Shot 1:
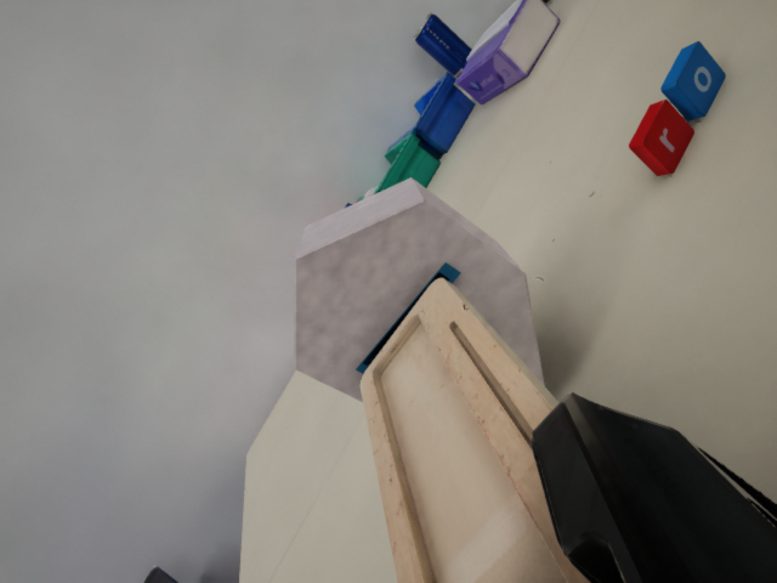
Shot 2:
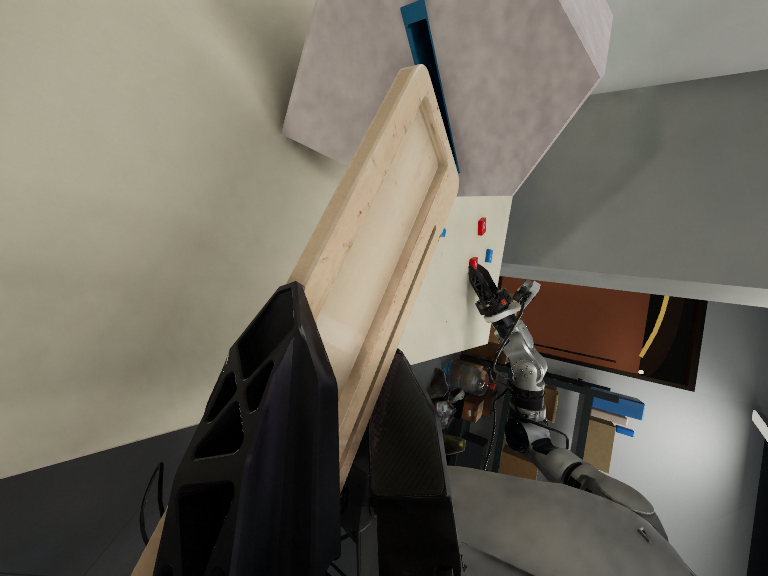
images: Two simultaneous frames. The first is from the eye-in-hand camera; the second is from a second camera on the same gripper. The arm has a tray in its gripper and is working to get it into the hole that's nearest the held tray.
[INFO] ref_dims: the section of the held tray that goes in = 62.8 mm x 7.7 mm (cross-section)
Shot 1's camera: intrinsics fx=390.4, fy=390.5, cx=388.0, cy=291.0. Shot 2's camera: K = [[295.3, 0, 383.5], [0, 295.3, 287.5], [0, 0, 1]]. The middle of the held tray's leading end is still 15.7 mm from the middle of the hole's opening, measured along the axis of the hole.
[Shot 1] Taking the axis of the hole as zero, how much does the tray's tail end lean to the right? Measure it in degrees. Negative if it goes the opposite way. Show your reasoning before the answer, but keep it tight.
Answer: Leading end at (403, 332)
50 mm back along its center line: (435, 404)
If it were straight, that would be at (418, 413)
The difference has a component of 18.8 px to the right
At about 2.94 px/mm, that's 18.8 / 2.94 = 6.4 mm
Its tail end leans asin(6.4 / 50) = 7° that way, so its leading end points to the left
Answer: 7
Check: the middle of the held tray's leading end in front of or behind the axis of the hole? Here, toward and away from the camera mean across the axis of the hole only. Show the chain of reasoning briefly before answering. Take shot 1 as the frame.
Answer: Shot 1: leading end at (403, 332), hole at (405, 324)
Shot 2: leading end at (438, 132), hole at (435, 106)
Let g be the gap along the axis, d the offset away from shot 1's camera, and s the offset to the right in shot 1
s ≈ -1.5 mm
In shot 1 it looks 3.4 mm out along the axis: 0.54 g + 0.84 d + 0.01 s = 3.4
In shot 2 it looks 6.1 mm across the axis (right is positive): -1.0 d - 0.04 s = 6.1
Solving: g = 15.7 mm, d = -6.0 mm
Answer: in front
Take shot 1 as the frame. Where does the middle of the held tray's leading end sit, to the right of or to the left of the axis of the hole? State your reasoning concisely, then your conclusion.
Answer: Leading end at (403, 332), hole at (405, 324)
Gap along the axis ≈ 15.7 mm
Pushed straight in, it lands at (400, 314)
Its miss has a component of 3.1 px to the left
Scale that way ≈ 2.03 px/mm
Offset = 3.1 / 2.03 = 1.5 mm
Answer: left
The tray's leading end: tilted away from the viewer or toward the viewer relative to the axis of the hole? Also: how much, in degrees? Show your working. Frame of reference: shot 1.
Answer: Leading end at (403, 332)
50 mm back along its center line: (435, 404)
If it were straight, that would be at (418, 413)
The difference has a component of 4.7 px toward the viewer
At about 2.17 px/mm, that's 4.7 / 2.17 = 2.2 mm
Its tail end leans asin(2.2 / 50) = 3° that way, so its leading end points away from the viewer
Answer: away, 3°
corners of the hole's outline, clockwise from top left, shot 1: (439, 271), (452, 280), (375, 370), (362, 363)
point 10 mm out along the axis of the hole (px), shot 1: (407, 335)
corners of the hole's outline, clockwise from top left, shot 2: (406, 25), (426, 18), (456, 164), (442, 165)
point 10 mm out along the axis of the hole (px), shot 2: (428, 119)
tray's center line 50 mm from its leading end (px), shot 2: (395, 228)
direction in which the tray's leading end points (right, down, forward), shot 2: [0.38, -0.88, 0.27]
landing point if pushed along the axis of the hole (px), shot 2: (448, 111)
